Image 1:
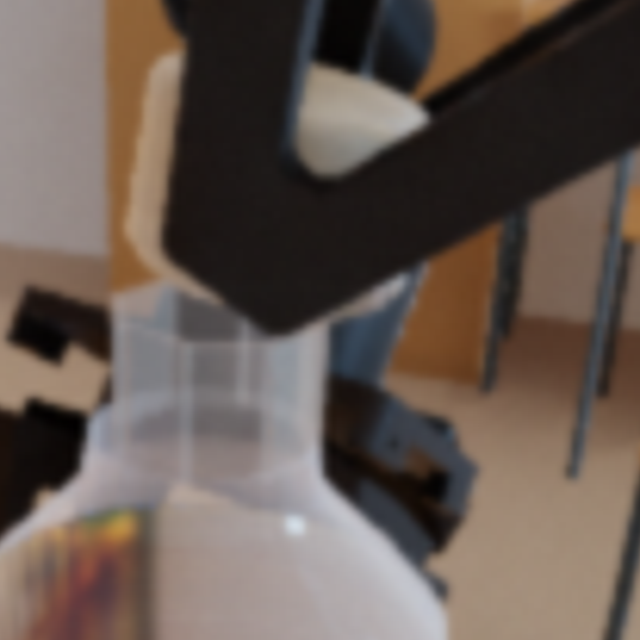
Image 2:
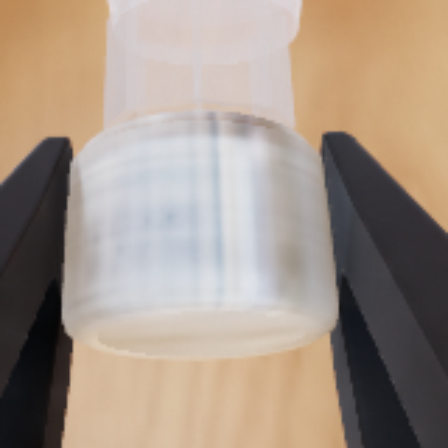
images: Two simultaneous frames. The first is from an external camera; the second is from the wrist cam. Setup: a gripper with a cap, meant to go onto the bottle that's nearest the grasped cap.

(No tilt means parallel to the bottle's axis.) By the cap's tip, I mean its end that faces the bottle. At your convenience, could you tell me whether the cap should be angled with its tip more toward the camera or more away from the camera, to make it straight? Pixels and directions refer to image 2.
Toward

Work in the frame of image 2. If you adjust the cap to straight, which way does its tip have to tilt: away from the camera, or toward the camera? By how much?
Toward the camera, 8 degrees

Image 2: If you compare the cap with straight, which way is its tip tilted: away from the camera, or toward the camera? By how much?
Away from the camera, 8 degrees

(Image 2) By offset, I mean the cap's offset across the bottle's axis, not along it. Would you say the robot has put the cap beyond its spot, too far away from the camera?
No
